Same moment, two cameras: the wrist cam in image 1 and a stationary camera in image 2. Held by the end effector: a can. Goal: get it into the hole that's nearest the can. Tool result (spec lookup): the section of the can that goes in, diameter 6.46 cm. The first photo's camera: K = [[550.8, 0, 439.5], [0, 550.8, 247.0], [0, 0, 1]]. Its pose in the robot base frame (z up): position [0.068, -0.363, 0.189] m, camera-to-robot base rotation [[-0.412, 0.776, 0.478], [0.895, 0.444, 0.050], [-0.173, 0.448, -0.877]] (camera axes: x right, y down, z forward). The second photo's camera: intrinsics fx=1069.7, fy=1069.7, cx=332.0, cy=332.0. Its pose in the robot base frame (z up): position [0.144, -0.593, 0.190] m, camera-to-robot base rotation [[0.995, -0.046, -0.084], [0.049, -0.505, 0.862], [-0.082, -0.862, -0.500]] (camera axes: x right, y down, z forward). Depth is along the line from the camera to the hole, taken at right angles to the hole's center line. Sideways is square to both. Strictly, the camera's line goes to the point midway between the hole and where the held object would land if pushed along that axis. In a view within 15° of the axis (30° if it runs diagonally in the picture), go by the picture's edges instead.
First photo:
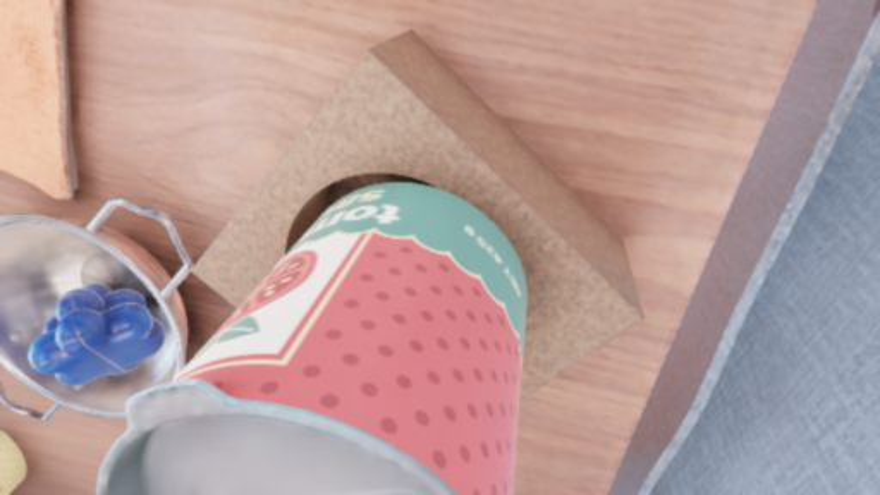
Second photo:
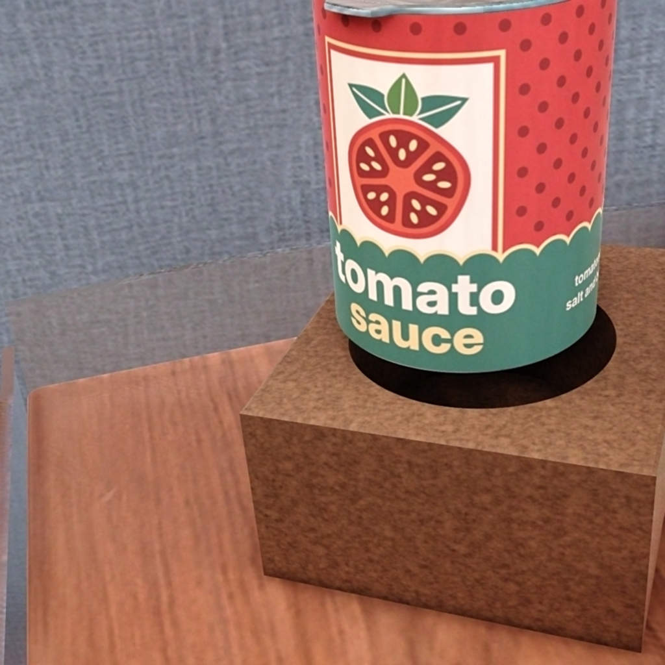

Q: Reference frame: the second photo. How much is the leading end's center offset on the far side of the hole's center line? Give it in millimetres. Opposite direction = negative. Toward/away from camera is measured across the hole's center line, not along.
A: 6
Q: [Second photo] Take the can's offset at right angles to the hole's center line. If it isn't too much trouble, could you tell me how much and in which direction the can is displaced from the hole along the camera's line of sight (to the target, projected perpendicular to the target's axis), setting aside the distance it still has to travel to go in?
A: 6 mm away from the camera
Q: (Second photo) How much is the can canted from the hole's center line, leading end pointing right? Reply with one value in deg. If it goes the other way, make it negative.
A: -0.9
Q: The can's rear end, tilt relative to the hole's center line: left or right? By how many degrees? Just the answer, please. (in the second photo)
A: 0.9 deg right
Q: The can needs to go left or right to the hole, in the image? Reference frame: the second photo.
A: Right
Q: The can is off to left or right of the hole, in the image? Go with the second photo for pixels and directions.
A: Left
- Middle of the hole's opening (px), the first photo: (391, 279)
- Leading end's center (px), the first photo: (412, 288)
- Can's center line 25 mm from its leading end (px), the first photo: (389, 342)
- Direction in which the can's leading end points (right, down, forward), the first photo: [0.18, -0.46, 0.87]
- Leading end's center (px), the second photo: (463, 305)
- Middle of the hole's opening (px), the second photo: (479, 333)
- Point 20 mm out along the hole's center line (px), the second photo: (478, 261)
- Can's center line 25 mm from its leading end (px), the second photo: (463, 213)
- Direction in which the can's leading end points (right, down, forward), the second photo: [0.07, 0.86, 0.50]
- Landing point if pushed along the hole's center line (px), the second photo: (464, 321)
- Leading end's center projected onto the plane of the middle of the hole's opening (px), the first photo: (415, 280)
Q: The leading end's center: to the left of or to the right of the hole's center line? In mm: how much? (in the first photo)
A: 6 mm right
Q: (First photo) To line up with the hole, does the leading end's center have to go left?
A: Yes
